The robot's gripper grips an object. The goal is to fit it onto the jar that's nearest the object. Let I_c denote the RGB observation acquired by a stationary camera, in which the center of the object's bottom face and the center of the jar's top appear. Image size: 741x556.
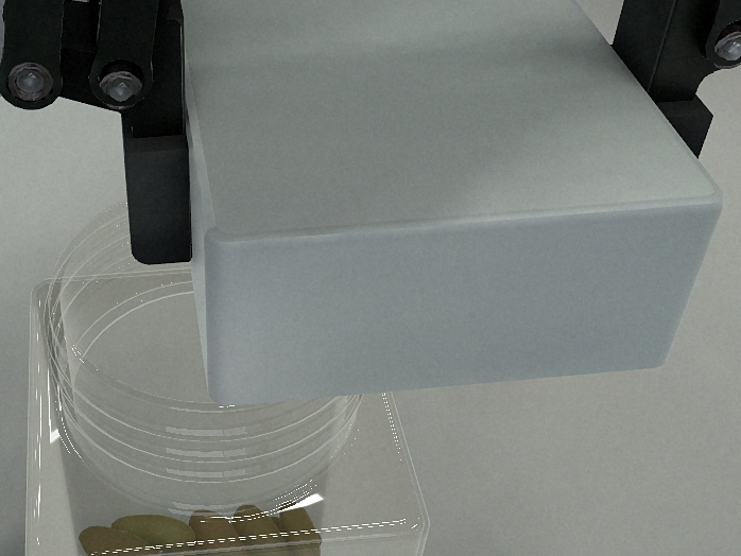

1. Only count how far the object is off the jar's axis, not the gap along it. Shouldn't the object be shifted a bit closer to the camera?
Yes
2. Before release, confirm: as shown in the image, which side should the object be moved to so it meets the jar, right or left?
Left
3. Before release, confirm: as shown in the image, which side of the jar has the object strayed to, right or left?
Right
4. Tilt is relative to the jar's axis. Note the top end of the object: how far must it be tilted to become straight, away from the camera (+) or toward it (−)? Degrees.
-2°
